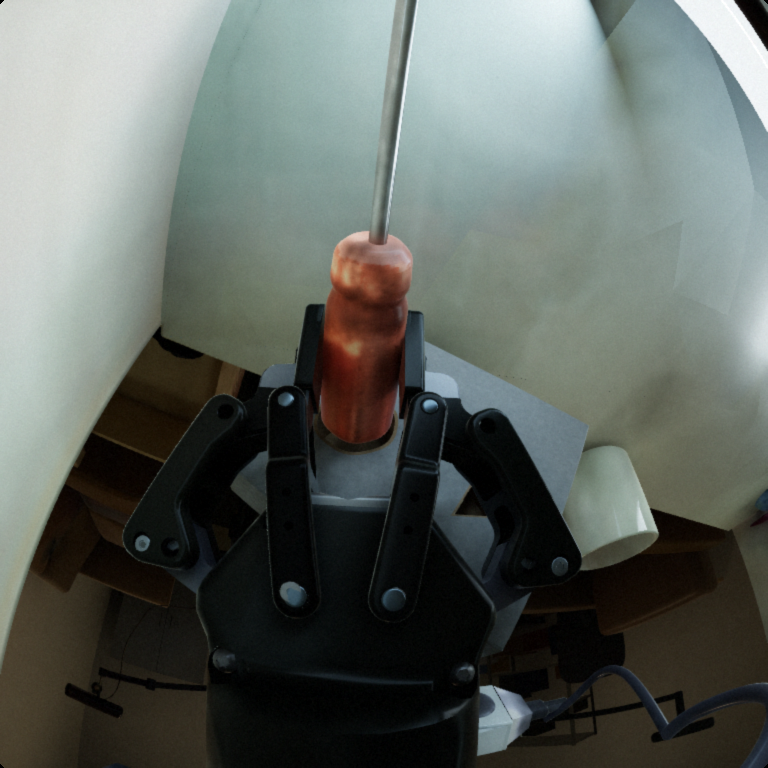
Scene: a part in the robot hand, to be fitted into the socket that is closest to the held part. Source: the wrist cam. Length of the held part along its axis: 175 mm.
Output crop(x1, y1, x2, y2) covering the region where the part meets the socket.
crop(140, 90, 560, 510)
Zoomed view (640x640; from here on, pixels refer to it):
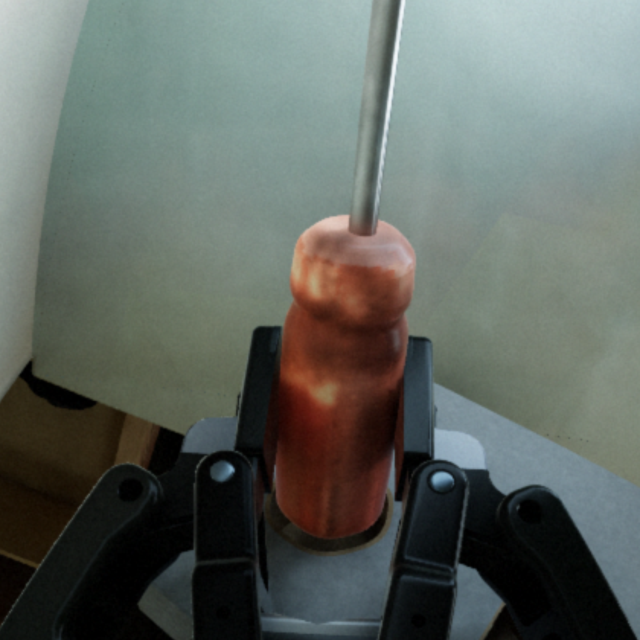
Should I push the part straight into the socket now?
Yes. It's lined up and straight, so slide it straight in.
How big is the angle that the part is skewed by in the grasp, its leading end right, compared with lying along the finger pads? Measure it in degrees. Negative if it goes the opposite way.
-2.8
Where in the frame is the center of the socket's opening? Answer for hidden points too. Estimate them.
(329, 503)
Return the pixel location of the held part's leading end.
(330, 501)
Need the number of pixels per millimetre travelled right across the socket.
3.3
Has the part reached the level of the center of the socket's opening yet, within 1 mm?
Yes
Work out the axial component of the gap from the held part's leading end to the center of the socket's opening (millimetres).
0.6
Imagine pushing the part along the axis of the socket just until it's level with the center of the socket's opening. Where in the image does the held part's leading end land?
(330, 502)
